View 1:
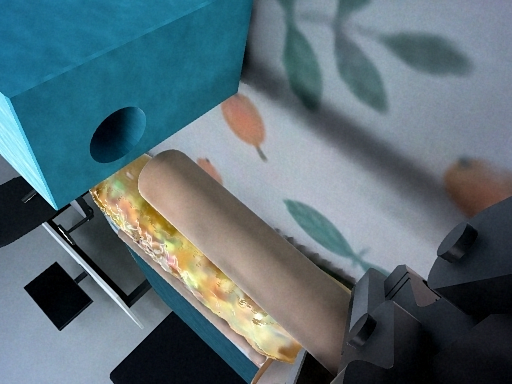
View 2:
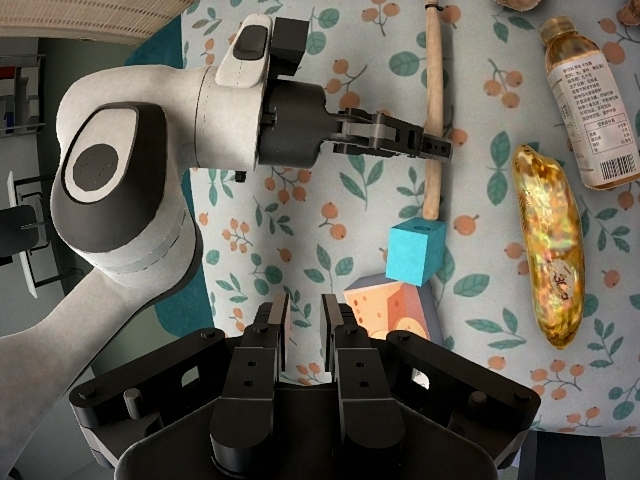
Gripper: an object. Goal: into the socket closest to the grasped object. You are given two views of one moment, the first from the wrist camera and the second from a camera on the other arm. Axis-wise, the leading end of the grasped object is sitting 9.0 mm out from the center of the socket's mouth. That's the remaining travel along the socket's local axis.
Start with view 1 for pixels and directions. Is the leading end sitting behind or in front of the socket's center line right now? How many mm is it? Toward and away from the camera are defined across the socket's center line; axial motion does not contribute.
behind, 7.3 mm
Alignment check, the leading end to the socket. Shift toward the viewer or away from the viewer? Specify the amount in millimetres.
toward, 7.3 mm
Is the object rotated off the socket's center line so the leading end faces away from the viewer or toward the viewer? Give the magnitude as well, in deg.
away, 1°
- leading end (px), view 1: (153, 165)
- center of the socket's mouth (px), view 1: (119, 135)
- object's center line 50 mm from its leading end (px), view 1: (297, 294)
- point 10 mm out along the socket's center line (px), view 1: (145, 158)
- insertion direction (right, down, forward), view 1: [-0.74, -0.61, 0.27]
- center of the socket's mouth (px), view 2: (422, 228)
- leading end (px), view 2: (430, 220)
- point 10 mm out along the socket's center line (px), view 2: (423, 218)
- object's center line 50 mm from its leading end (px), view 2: (433, 170)
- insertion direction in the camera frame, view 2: [-0.02, 0.96, 0.29]
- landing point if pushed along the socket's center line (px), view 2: (429, 228)
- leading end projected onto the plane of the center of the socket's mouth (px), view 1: (131, 146)
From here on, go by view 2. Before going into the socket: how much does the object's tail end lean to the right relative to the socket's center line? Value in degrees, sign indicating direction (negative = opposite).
-1
